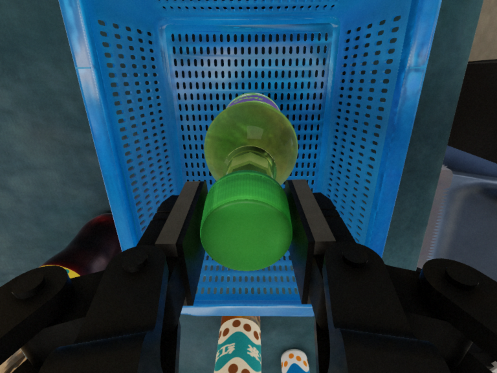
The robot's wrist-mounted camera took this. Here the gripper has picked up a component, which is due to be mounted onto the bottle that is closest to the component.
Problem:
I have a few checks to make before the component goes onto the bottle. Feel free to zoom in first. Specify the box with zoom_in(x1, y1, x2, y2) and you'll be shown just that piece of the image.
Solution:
zoom_in(120, 70, 290, 240)
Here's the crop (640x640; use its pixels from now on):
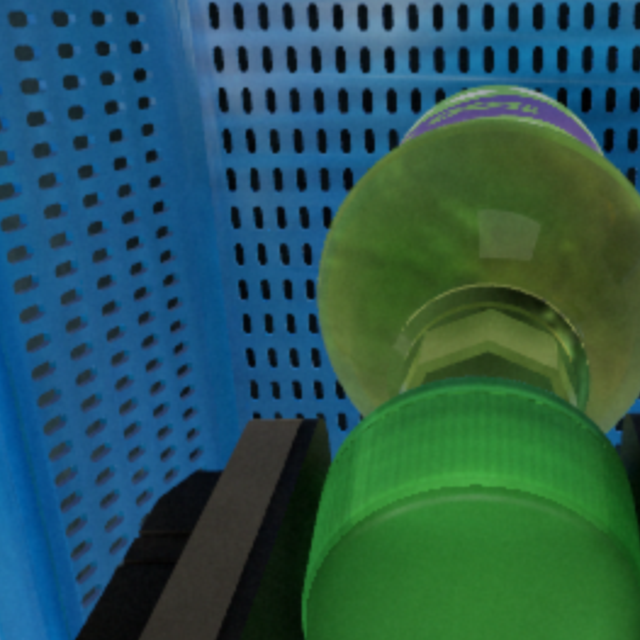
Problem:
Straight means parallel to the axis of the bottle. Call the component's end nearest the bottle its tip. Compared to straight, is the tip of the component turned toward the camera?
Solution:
Yes
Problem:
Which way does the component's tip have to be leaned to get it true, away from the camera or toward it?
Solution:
Away
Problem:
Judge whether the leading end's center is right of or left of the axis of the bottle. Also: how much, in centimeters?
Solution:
0.0 cm
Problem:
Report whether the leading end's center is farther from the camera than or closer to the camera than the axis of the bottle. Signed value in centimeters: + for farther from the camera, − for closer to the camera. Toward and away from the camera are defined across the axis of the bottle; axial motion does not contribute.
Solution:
-0.5
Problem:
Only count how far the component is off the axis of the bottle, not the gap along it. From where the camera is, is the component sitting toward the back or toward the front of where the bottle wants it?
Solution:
front
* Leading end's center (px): (477, 516)
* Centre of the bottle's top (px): (485, 432)
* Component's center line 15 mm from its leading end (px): (475, 609)
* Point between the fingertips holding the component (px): (476, 532)
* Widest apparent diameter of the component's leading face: 309 px
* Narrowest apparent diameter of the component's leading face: 262 px
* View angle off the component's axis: 32°
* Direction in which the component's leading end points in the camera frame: [0.00, -0.46, 0.89]
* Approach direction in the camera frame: [0.02, -0.40, 0.92]
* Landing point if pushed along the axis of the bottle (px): (485, 399)
